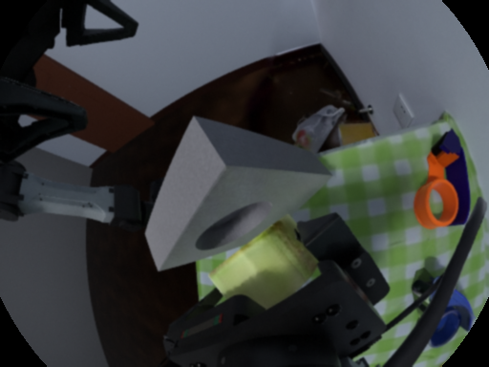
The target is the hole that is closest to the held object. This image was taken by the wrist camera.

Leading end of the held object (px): (249, 246)
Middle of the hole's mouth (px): (235, 228)
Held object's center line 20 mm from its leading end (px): (264, 264)
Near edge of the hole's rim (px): (227, 215)
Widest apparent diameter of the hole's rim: 87 px
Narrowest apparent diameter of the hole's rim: 25 px
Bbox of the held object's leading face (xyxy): [207, 213, 288, 275]
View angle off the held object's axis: 87.2°
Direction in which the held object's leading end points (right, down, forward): [-0.61, -0.73, 0.32]
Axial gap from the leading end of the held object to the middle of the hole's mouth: 26.1 mm
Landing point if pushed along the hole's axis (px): (234, 220)
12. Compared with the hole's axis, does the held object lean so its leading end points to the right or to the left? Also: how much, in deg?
6.8° left
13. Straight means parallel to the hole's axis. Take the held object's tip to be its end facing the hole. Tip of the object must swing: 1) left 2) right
2
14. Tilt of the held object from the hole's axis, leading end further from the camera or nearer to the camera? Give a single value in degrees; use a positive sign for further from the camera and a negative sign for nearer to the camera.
-6.6
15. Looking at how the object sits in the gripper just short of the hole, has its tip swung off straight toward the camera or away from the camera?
Its tip has swung 6.6° toward the camera.
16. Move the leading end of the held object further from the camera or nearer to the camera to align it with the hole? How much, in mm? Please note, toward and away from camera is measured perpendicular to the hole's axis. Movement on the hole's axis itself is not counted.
Unclear from this view: somewhere between 14.0 mm further and 29.0 mm further. I'd look again from closer, or from another side.
